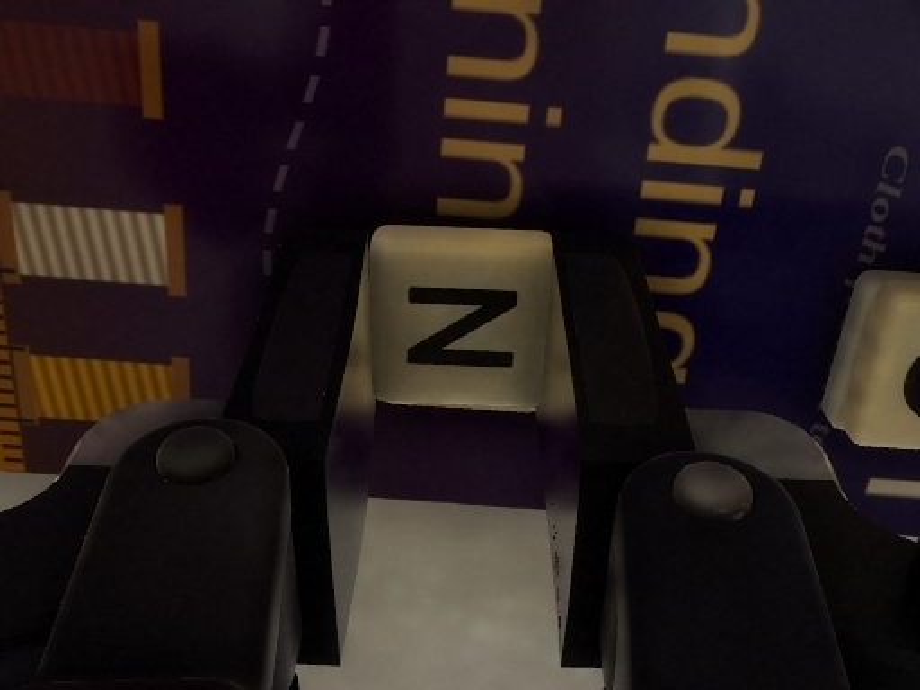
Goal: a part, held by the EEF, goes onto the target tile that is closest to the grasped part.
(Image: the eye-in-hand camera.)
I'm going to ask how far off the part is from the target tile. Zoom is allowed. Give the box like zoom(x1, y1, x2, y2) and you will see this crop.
zoom(190, 90, 680, 580)
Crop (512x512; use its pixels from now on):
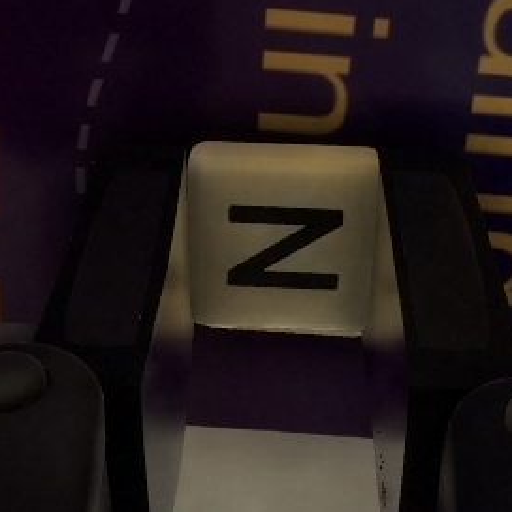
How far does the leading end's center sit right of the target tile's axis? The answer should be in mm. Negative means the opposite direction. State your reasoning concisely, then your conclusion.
Leading end at [283, 230], target tile at [289, 258]
Gap along the axis ≈ 2.7 mm
Pushed straight on, it lands at [283, 218]
Its miss has a component of 5.3 px left
Scale that way ≈ 9.46 px/mm
Offset = 5.3 / 9.46 = 0.6 mm
Answer: -0.6
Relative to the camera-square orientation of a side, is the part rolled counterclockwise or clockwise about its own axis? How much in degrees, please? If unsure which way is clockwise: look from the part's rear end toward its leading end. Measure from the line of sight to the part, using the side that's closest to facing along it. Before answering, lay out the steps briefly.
Across its leading end, its midline runs from [190, 226] to [377, 233]
Square to the camera, that would run from [190, 229] to [377, 230]
So it's rolled about 2° clockwise
Answer: clockwise, 2°
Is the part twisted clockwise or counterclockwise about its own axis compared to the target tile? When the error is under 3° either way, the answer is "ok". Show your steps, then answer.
Across its leading end, its midline runs from [190, 226] to [377, 233]
Matched to the target tile, that would run from [190, 223] to [377, 236]
So it's rolled about 2° counterclockwise
Answer: ok
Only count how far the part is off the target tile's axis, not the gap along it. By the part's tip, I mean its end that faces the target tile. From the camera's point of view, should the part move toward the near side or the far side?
Toward the far side.
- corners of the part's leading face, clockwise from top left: [190, 138], [385, 146], [370, 314], [189, 307]
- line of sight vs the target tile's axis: 27°
